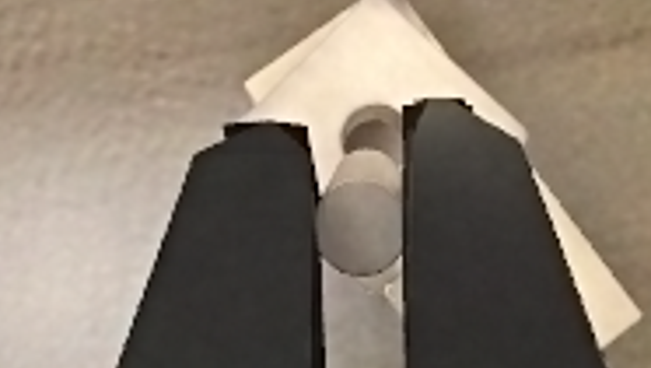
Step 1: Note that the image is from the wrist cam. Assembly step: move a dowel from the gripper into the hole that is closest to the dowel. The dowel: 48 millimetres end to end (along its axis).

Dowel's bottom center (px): x=367, y=185
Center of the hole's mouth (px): x=376, y=139
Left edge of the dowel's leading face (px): x=331, y=185
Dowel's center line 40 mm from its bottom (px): x=361, y=219
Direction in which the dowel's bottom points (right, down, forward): [0.10, 0.17, 0.98]
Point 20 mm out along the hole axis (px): x=380, y=121
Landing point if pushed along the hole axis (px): x=366, y=188
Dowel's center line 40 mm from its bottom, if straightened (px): x=372, y=155
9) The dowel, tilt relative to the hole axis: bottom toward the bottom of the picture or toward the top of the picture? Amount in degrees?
Up, 9.1°
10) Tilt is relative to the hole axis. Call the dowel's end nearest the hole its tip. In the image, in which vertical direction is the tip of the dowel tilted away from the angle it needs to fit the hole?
Up
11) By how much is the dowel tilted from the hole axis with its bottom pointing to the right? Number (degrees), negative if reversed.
+1.8
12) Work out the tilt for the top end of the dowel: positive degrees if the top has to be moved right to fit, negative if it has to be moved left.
+1.8°
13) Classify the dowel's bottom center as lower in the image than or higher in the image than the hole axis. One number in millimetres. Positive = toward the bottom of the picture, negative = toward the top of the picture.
+6.4
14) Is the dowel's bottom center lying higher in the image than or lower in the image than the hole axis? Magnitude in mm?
Lower, 6.4 mm
